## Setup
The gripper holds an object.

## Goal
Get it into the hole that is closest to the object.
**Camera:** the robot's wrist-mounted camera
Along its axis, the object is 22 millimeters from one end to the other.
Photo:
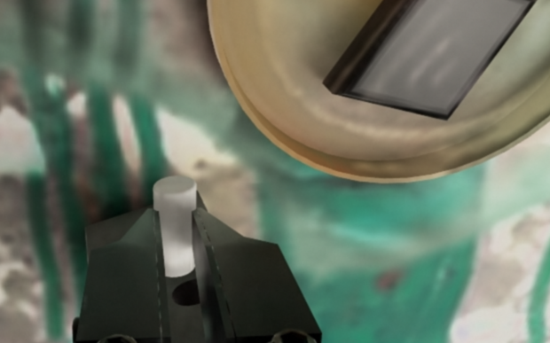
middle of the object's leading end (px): (175, 266)
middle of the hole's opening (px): (194, 291)
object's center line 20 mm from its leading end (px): (170, 192)
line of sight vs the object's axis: 54°
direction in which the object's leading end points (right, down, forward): [0.08, 0.89, 0.44]
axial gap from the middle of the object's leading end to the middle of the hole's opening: 10 mm
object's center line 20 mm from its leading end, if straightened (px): (152, 195)
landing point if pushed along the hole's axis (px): (186, 300)
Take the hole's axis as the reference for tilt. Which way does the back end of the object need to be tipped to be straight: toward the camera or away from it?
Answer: The back end needs to be tipped away from the camera.
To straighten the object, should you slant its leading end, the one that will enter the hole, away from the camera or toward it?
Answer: toward
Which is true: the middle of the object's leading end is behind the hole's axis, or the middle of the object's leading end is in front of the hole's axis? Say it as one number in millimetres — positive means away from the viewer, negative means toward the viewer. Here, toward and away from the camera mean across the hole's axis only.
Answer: -2
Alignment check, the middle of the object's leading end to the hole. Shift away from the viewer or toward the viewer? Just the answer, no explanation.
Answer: away
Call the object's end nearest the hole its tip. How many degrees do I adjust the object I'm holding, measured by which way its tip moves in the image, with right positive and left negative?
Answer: 11°
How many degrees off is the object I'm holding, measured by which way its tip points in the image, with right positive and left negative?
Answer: -11°
